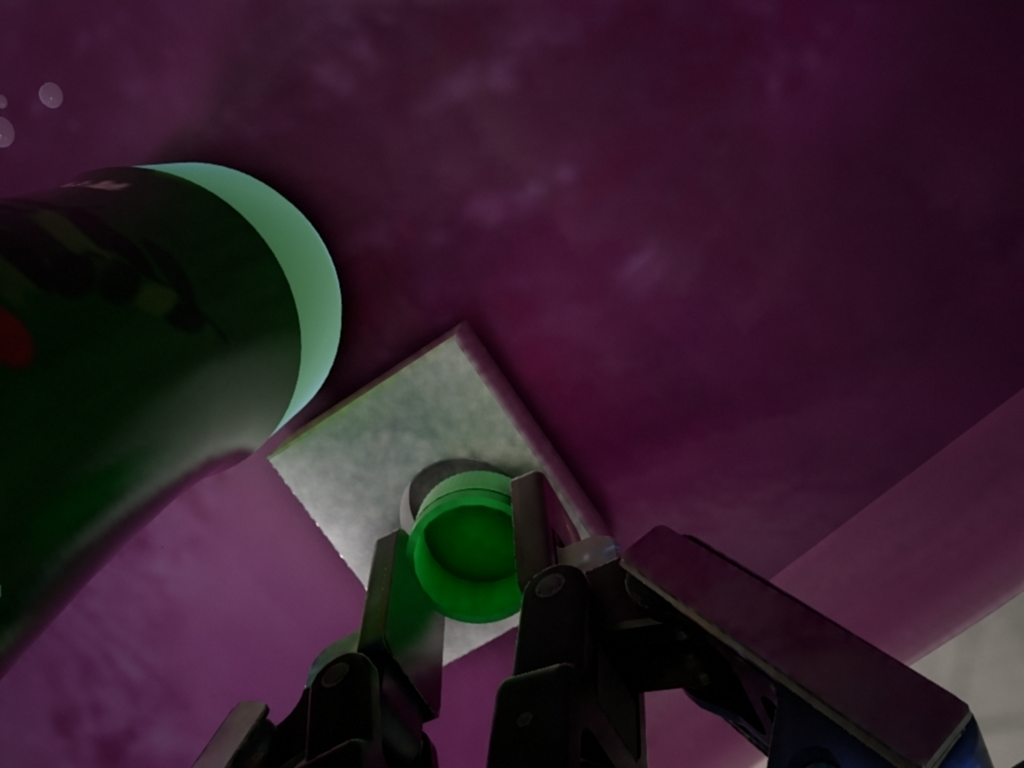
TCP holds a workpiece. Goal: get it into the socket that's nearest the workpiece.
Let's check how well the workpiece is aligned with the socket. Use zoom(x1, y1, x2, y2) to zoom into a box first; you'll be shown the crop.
zoom(260, 360, 600, 700)
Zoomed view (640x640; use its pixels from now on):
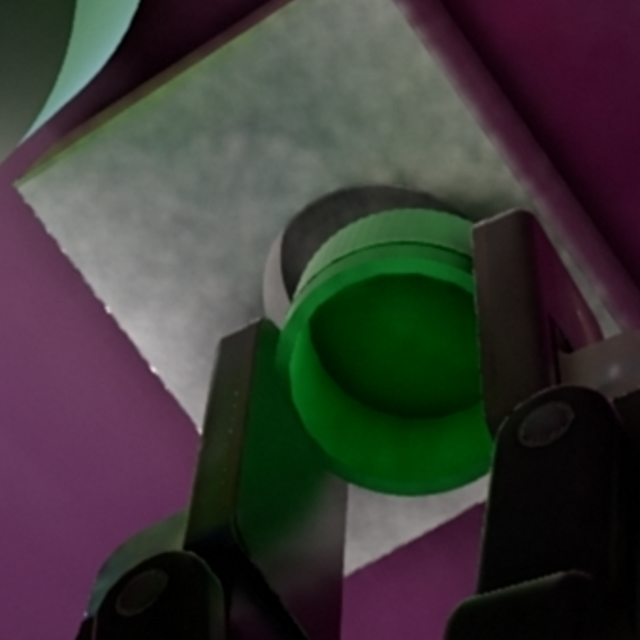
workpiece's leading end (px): (417, 314)
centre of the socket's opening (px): (384, 298)
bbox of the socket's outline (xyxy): [263, 182, 506, 409]
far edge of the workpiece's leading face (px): (382, 414)
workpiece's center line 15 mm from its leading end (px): (406, 373)
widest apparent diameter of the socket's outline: 246 px
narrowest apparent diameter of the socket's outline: 222 px
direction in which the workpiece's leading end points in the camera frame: [0.05, -0.29, 0.96]
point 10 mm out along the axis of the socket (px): (370, 334)
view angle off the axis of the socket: 26°
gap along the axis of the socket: 2.9 mm
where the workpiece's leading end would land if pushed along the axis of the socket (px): (420, 304)
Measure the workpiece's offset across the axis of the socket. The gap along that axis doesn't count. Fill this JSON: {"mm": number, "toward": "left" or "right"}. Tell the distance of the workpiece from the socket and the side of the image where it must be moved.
{"mm": 4.4, "toward": "left"}
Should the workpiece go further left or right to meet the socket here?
left
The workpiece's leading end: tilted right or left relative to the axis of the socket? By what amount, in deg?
left, 3°
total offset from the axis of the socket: 4.5 mm
